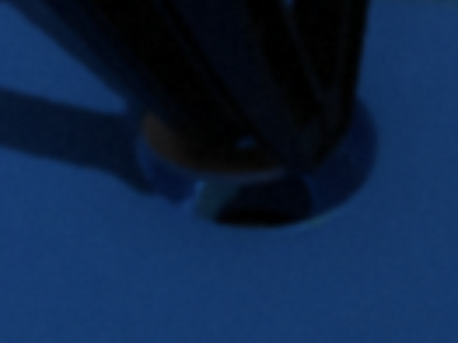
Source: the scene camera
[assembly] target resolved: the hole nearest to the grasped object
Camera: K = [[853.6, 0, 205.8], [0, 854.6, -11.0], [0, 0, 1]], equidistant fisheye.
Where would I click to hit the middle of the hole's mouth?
[256, 135]

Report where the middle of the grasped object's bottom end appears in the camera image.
[238, 131]

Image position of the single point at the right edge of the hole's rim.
[376, 134]

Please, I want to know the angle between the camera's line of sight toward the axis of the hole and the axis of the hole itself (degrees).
46°

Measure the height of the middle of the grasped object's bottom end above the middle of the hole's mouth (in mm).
6 mm

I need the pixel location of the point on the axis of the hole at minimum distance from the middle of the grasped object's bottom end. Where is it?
[257, 110]

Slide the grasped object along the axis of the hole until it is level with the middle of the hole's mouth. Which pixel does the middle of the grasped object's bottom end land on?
[238, 156]

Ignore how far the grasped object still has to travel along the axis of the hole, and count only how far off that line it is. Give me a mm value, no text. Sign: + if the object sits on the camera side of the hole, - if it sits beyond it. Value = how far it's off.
5

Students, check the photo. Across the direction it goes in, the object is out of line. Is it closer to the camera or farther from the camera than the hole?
Closer

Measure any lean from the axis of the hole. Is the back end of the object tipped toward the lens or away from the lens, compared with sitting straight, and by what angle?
Away from the lens, 12°
